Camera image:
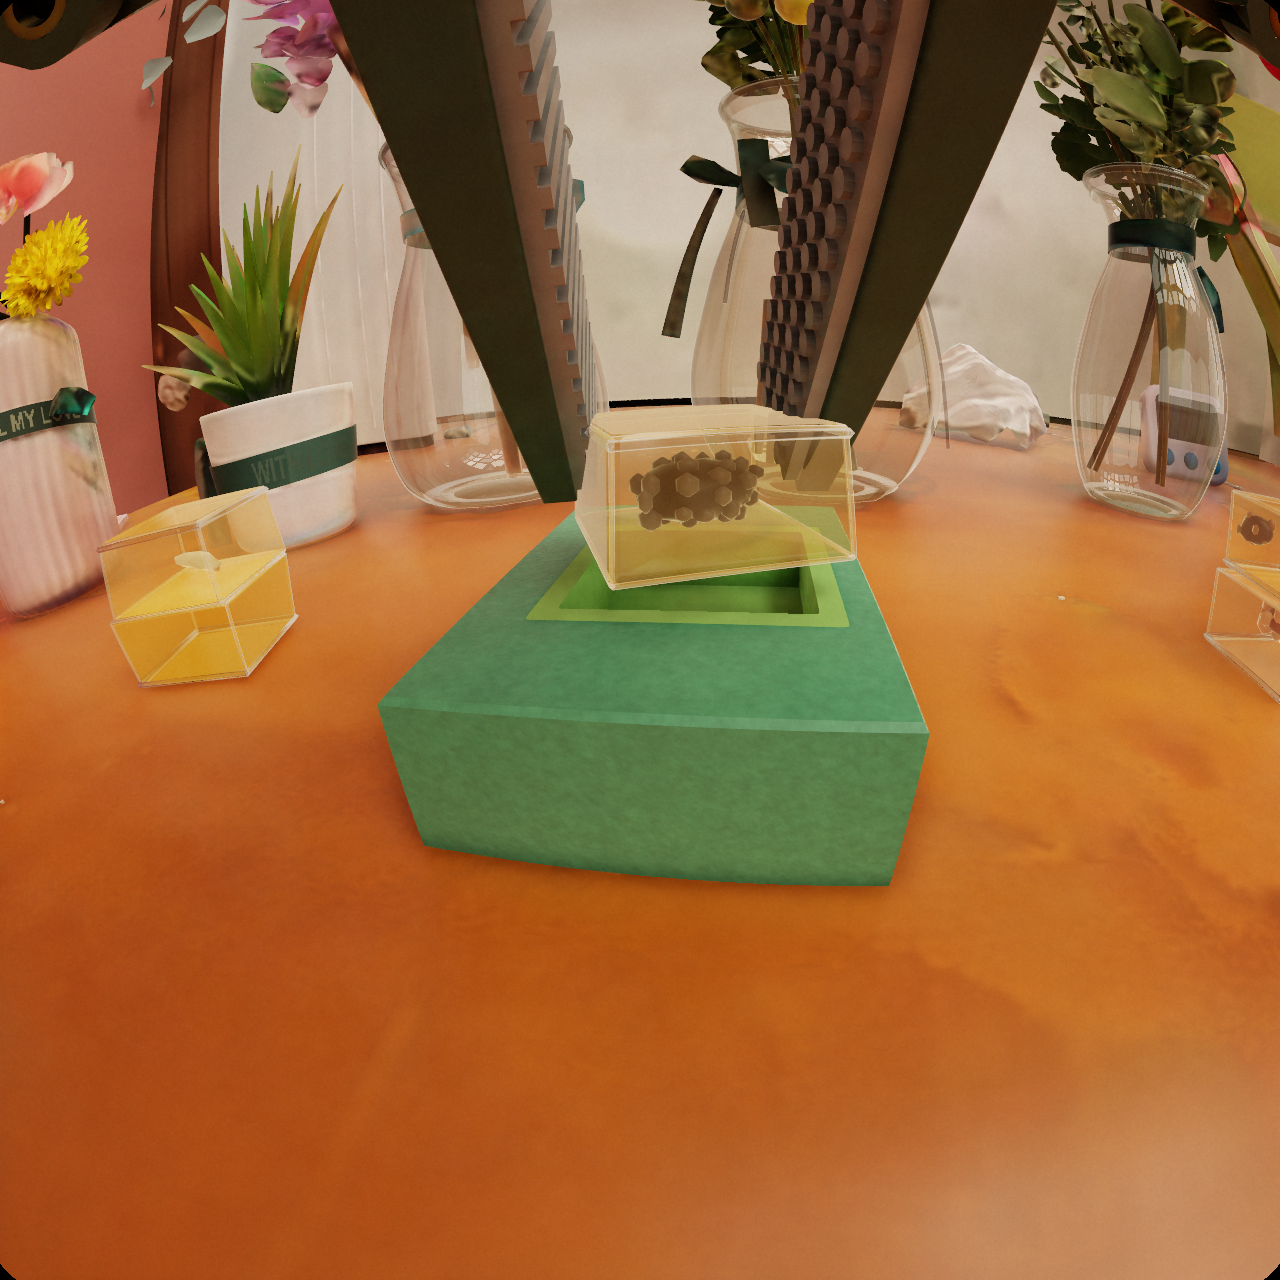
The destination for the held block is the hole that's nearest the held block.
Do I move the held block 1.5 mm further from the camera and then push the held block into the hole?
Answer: Not yet. Twist the held block 22.6° clockwise, as seen from its rear end. Then make that move, and push it straight in.
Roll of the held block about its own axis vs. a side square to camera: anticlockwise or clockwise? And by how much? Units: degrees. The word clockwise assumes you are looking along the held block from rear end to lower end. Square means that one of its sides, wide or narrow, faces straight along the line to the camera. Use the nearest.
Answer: 17.1° anticlockwise
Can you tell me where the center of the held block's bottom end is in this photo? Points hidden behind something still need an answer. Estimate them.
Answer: (699, 535)
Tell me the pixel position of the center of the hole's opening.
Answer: (698, 563)
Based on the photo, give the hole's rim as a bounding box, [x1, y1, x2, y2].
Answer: [557, 530, 820, 614]
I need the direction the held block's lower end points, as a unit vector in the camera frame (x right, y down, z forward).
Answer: [0.06, 0.90, 0.44]
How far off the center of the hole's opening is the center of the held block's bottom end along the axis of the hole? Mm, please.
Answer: 4.4 mm
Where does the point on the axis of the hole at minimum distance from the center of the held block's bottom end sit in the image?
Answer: (697, 532)
